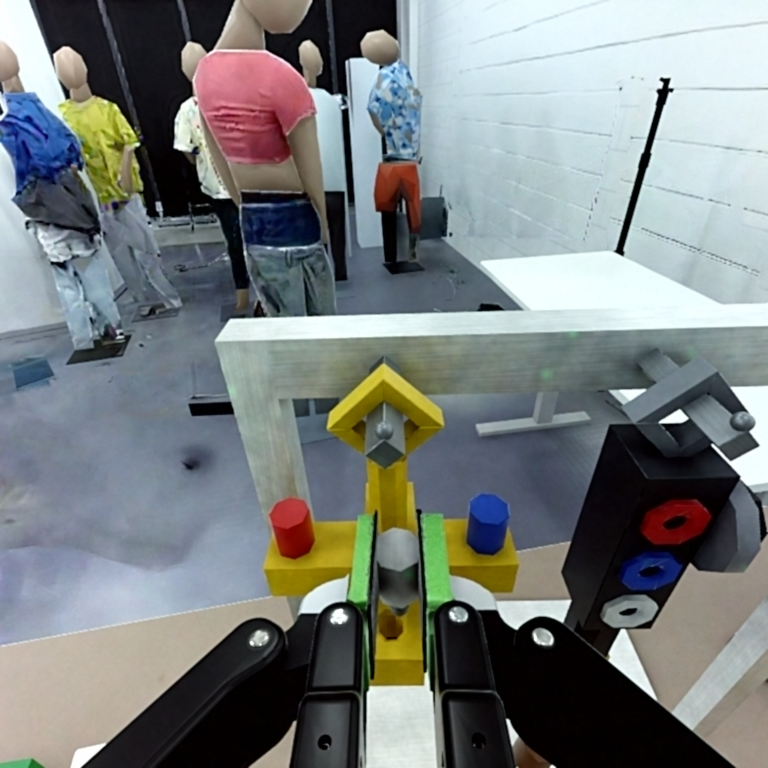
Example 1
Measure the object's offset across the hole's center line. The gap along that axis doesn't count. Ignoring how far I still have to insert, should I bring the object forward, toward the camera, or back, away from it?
I should bring it forward.
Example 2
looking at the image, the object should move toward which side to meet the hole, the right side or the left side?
the left side
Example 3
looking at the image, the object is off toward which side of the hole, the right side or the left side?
the right side
